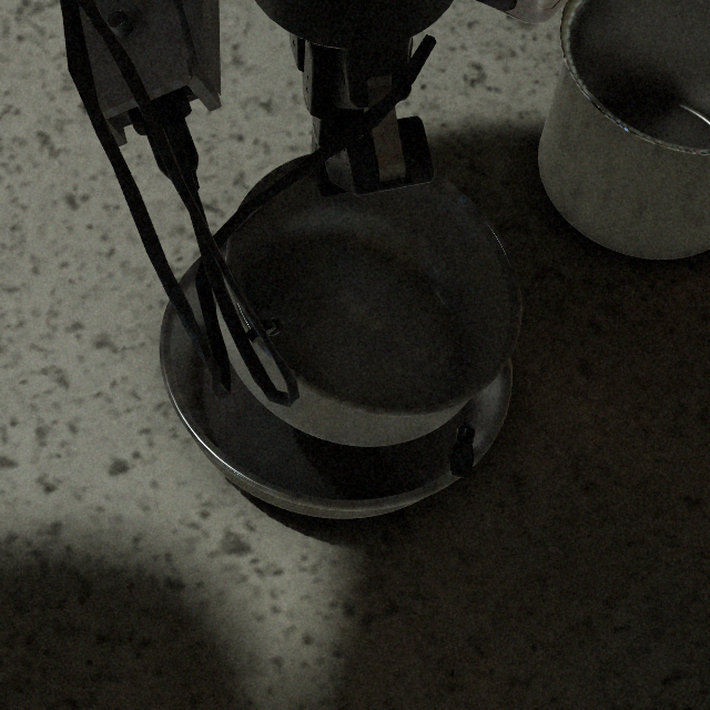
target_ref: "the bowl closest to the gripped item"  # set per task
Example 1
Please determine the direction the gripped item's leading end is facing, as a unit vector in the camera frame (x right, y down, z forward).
[-0.30, 0.49, 0.82]
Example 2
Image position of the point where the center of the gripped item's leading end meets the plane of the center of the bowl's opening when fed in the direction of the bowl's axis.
[337, 354]
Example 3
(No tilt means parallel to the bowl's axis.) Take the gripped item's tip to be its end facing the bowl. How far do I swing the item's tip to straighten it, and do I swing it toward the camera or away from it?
2°, toward the camera
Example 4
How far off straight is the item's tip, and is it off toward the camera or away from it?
2°, away from the camera
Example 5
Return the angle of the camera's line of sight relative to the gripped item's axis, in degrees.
35°
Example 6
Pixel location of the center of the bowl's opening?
[337, 355]
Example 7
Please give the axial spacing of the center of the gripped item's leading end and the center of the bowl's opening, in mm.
12 mm
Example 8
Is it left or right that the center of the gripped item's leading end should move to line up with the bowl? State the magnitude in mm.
0 mm
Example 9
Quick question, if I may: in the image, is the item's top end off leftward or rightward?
It is off 9° rightward.
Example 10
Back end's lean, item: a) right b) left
a
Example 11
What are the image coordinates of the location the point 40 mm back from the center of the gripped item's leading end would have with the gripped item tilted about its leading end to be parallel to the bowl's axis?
[358, 273]
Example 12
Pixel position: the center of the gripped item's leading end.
[342, 336]
